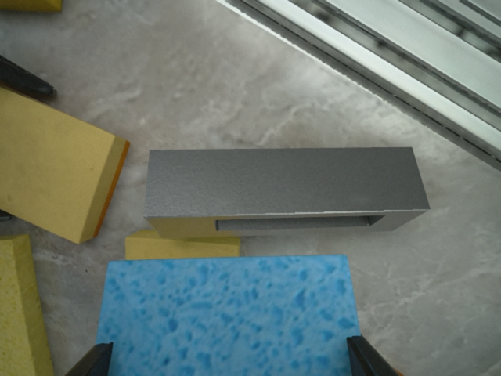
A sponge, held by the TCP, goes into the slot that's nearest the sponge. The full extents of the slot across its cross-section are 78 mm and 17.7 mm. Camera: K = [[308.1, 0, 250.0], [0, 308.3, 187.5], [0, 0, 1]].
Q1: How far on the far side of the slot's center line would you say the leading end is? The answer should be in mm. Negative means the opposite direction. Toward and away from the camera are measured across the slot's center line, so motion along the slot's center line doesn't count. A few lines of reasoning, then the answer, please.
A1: Leading end at (230, 258), slot at (298, 223)
Gap along the axis ≈ 21.4 mm
Pushed straight in, it lands at (229, 199)
Its miss has a component of 27.9 px towards the camera
Scale that way ≈ 0.77 px/mm
Offset = 27.9 / 0.77 = 36.2 mm
Answer: -36.2

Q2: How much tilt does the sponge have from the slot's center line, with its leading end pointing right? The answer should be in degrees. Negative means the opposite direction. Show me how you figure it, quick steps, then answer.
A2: Leading end at (230, 258)
30 mm back along its center line: (231, 358)
If it were straight, that would be at (232, 358)
The difference has a component of 0.7 px left
At about 3.3 px/mm, that's 0.7 / 3.3 = 0.2 mm
Its back end leans asin(0.2 / 30) = 0° that way
Answer: 0
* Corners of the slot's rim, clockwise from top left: (213, 219), (386, 214), (370, 226), (215, 230)
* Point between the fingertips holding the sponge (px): (232, 345)
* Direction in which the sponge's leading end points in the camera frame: [-0.04, -0.91, 0.40]
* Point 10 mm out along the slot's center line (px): (300, 244)
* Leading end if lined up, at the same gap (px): (303, 269)
